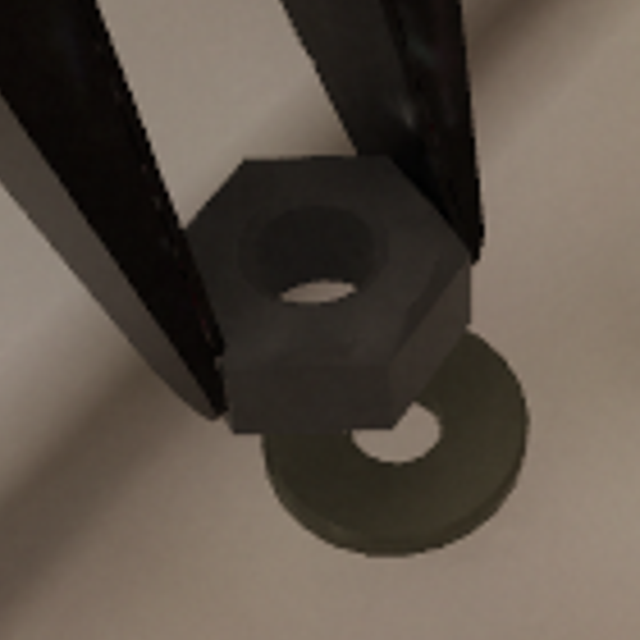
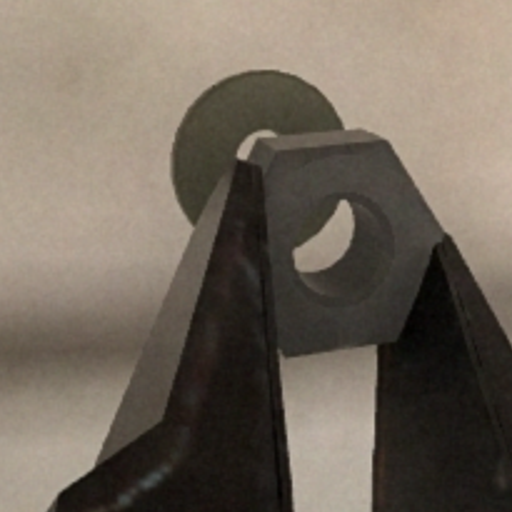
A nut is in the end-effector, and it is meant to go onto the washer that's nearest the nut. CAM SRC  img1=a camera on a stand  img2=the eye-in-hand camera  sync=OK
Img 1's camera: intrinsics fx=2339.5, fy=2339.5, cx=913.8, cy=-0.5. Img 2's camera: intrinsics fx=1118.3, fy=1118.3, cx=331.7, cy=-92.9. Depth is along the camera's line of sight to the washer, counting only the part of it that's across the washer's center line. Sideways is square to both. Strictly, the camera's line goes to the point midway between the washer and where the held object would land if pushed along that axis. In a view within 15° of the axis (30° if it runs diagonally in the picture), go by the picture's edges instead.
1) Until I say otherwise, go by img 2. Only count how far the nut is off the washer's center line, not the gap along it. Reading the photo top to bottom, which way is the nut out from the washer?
Toward the bottom

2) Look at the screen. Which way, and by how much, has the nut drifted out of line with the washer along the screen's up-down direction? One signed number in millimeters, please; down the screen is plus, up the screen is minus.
+3.9 mm

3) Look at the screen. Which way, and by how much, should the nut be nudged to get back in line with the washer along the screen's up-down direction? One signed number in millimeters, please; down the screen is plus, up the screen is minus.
-3.9 mm

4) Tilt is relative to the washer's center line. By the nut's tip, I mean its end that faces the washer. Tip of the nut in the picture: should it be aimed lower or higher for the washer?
lower

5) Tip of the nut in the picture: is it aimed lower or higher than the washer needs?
higher

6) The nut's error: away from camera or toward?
Away from the camera.

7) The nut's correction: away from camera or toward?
Toward the camera.
